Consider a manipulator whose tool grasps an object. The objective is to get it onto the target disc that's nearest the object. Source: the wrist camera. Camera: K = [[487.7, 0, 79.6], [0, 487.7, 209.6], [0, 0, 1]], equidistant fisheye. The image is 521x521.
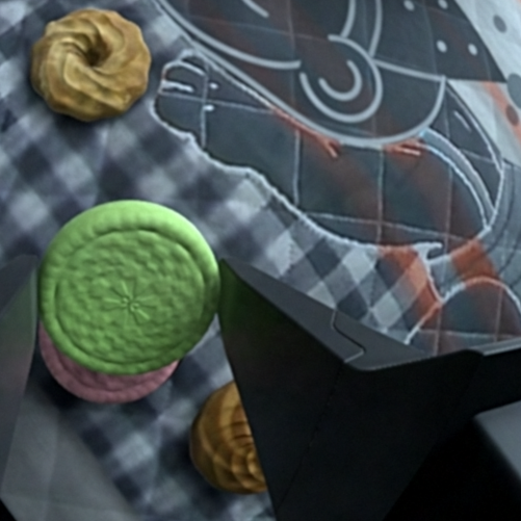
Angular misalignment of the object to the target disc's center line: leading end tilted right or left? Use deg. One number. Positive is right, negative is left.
-3

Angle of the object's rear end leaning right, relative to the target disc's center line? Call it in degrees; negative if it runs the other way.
3

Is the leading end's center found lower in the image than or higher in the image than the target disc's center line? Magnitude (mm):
13.3 mm higher

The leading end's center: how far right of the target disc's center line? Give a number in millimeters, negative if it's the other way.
3.6

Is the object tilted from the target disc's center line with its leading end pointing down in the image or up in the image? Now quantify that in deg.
26 degrees up
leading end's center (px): (126, 283)
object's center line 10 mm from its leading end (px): (130, 303)
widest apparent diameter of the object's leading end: 173 px
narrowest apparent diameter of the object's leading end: 155 px
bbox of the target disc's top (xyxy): [39, 262, 183, 404]
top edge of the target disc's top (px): (111, 261)
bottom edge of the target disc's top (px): (111, 404)
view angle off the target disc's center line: 6 degrees
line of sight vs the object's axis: 26 degrees
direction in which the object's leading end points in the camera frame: [0.01, -0.29, 0.96]

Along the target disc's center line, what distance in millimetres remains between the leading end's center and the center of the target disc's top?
Hard to tell when looking along the axis: roughly 5 to 19 mm. A side view would help.
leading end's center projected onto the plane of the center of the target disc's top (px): (125, 283)
